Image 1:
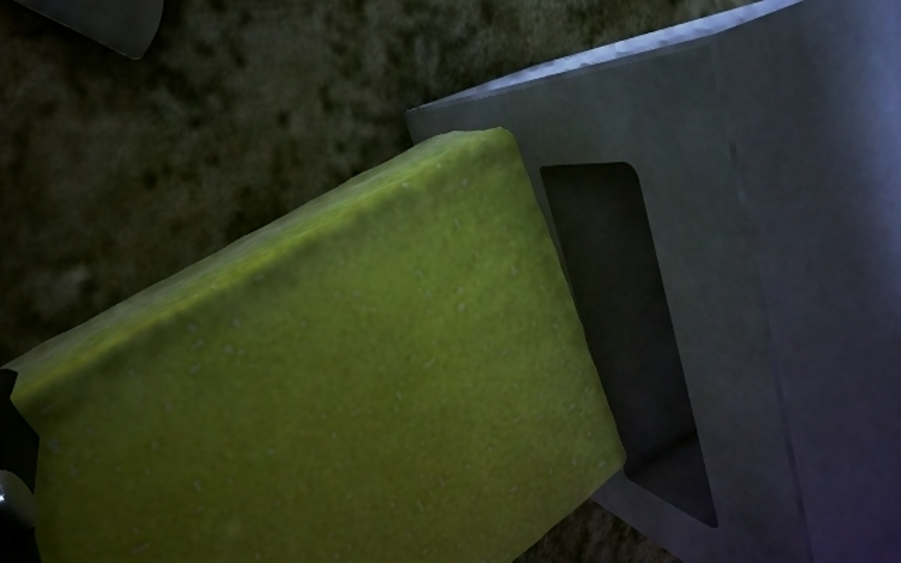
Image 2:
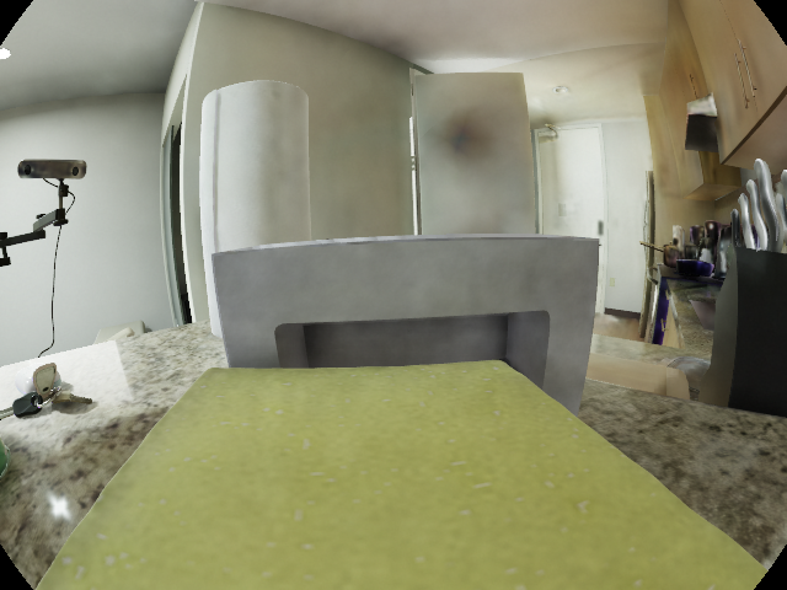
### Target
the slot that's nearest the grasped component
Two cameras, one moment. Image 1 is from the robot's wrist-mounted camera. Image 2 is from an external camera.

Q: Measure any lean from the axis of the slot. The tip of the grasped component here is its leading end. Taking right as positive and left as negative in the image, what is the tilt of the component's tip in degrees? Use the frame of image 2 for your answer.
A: -7°
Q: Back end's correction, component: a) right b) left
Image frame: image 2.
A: b
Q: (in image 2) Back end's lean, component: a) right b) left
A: a
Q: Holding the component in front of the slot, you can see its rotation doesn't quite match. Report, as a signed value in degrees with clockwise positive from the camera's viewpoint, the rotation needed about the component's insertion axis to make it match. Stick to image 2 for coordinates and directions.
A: -3 degrees
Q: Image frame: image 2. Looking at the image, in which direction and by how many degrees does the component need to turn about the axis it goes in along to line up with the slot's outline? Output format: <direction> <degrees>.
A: counterclockwise 3
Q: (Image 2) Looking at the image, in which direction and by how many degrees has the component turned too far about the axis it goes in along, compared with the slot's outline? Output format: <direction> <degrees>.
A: clockwise 3
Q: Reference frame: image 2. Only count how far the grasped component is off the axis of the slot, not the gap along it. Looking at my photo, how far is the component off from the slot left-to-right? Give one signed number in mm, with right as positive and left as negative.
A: -16.1 mm
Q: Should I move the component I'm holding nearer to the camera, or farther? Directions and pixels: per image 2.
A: I should move it nearer.
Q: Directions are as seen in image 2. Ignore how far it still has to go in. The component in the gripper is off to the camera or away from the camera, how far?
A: Away from the camera, 2.7 mm.
